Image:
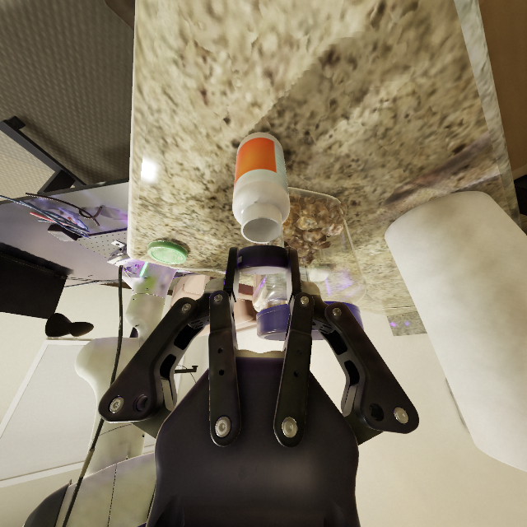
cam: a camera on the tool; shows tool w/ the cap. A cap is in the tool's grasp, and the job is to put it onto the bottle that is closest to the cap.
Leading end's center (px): (262, 252)
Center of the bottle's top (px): (261, 231)
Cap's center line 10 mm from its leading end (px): (262, 264)
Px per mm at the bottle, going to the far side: 0.8
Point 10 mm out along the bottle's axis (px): (262, 241)
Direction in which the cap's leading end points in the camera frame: [-0.02, -0.98, 0.22]
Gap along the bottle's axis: 17.0 mm
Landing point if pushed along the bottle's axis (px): (262, 235)

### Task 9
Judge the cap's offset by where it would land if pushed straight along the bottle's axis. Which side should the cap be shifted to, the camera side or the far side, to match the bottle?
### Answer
The camera side, 5.2 mm.

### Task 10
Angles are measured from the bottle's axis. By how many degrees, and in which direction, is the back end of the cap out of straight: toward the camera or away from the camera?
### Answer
16°, away from the camera

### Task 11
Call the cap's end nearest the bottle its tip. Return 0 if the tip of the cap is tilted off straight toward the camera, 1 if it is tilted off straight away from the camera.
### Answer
0
